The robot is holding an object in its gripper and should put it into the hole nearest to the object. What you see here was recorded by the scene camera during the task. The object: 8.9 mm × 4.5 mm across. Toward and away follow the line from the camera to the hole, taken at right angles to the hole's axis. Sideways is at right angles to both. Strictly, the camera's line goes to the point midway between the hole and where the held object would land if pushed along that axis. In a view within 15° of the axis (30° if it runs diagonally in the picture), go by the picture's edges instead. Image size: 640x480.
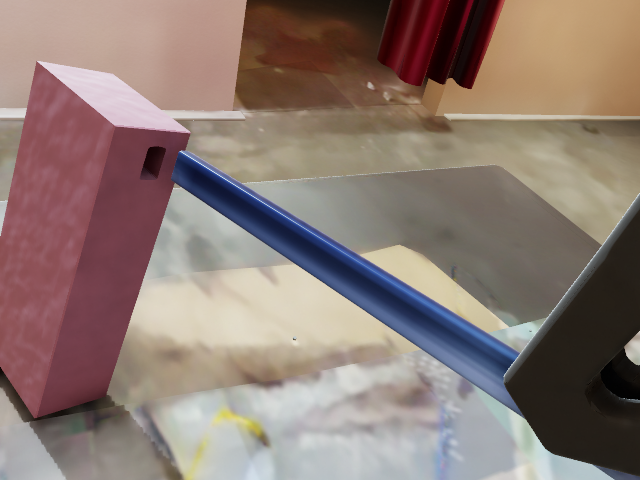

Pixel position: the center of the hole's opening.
(153, 163)
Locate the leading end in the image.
(181, 165)
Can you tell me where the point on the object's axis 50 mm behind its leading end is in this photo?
(309, 248)
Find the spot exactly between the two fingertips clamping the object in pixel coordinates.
(535, 403)
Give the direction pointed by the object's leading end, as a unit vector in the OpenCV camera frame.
[-0.71, -0.44, 0.55]
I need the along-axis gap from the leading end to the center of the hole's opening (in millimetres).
6.8 mm
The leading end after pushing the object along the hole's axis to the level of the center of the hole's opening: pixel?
(167, 154)
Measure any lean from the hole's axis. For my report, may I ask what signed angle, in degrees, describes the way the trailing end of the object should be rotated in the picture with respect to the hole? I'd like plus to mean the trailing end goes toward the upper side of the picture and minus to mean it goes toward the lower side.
-4.2°
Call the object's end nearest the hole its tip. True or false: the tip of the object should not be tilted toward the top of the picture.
False
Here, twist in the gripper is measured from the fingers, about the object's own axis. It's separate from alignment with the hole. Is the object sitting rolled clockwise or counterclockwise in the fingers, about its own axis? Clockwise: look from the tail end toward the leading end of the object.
Clockwise
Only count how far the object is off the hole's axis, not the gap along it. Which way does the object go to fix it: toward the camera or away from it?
Toward the camera, 1.8 mm.
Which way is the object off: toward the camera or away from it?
Away from the camera, 1.8 mm.
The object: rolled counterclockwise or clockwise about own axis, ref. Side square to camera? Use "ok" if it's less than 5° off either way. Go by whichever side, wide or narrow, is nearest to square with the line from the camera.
Counterclockwise
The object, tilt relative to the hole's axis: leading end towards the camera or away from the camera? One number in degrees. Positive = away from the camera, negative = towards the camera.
+4.2
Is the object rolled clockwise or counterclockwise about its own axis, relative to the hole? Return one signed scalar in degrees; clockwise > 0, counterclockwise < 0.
+2.8
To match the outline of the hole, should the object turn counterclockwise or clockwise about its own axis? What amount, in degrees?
Counterclockwise, 2.8°
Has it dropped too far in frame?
No
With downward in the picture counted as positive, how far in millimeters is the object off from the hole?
-4.3 mm
